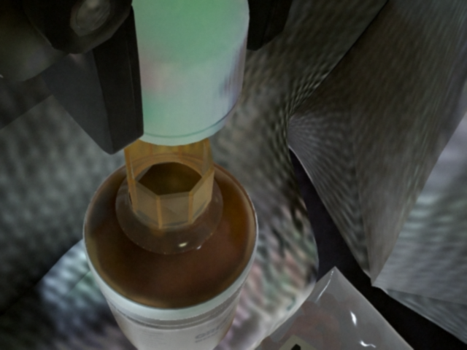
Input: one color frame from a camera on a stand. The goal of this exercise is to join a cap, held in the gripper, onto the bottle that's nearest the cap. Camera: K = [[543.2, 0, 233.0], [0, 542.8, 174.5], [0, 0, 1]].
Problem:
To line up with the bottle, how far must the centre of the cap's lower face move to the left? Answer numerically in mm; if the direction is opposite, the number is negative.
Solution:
0.9
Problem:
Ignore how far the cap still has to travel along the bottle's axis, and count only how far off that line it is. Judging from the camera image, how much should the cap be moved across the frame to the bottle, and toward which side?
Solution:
0.9 mm toward the left
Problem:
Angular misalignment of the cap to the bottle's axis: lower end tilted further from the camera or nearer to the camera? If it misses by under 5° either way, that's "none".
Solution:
none
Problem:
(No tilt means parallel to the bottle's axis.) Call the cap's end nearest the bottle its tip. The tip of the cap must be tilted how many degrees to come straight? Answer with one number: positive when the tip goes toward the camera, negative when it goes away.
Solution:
-2.4°
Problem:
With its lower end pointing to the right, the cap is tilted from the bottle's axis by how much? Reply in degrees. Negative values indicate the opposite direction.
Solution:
2.7
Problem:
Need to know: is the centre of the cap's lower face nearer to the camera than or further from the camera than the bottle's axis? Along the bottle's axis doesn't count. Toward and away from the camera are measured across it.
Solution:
Nearer
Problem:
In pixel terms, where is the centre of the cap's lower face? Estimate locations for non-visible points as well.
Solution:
[171, 85]
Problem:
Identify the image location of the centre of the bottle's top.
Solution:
[169, 158]
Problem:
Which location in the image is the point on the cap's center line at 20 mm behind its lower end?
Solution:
[165, 15]
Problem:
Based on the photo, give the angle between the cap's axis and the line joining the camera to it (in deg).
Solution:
38.6°
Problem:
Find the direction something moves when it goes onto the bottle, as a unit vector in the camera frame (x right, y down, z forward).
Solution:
[-0.09, 0.45, 0.89]
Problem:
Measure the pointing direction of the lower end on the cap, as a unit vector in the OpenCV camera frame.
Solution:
[-0.04, 0.49, 0.87]
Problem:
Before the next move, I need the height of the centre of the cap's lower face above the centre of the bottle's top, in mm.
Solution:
38.2 mm
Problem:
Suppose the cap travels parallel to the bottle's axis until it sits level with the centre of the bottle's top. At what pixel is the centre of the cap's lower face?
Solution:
[172, 167]
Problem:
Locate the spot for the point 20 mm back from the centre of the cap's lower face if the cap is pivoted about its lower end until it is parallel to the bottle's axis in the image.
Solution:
[171, 18]
